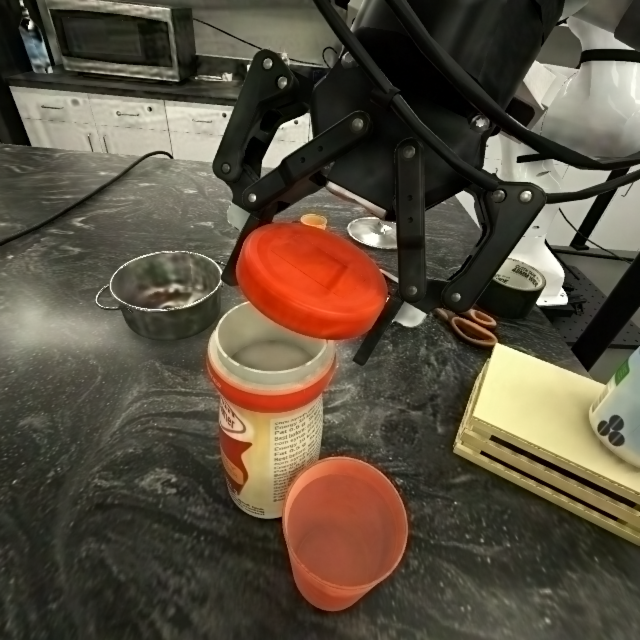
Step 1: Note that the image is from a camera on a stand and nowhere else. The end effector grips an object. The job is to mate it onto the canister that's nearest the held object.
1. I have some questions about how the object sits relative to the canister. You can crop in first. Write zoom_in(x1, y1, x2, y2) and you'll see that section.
zoom_in(160, 160, 510, 510)
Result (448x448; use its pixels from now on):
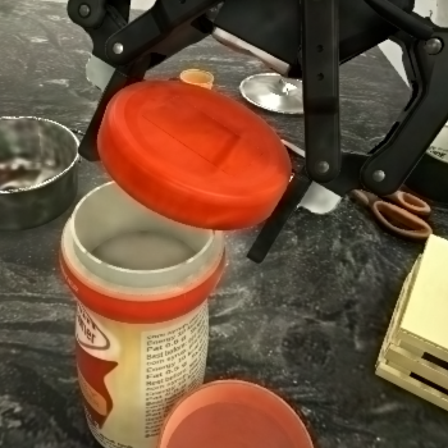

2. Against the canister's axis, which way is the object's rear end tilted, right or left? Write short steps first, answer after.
Lower end at (192, 160)
10 mm back along its center line: (201, 140)
If it were straight, that would be at (194, 138)
The difference has a component of 6.8 px right
At about 2.66 px/mm, that's 6.8 / 2.66 = 2.6 mm
Its rear end leans asin(2.6 / 10) = 15° that way, so its lower end points left
So: Right

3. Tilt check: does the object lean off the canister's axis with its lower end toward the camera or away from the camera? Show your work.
Lower end at (192, 160)
10 mm back along its center line: (201, 140)
If it were straight, that would be at (194, 138)
The difference has a component of 0.4 px toward the camera
At about 1.42 px/mm, that's 0.4 / 1.42 = 0.3 mm
Its rear end leans asin(0.3 / 10) = 2° that way, so its lower end points away from the camera
So: Away

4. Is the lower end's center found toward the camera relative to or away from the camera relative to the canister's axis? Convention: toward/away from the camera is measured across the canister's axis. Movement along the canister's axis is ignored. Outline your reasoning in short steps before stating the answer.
Lower end at (192, 160), canister at (144, 219)
Gap along the axis ≈ 37.9 mm
Pushed straight on, it lands at (186, 232)
Its miss has a component of 10.7 px toward the camera
Scale that way ≈ 1.52 px/mm
Offset = 10.7 / 1.52 = 7.0 mm
So: Toward
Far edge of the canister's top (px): (149, 176)
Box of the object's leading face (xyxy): [97, 104, 279, 231]
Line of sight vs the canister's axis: 48°
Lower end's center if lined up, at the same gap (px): (145, 147)
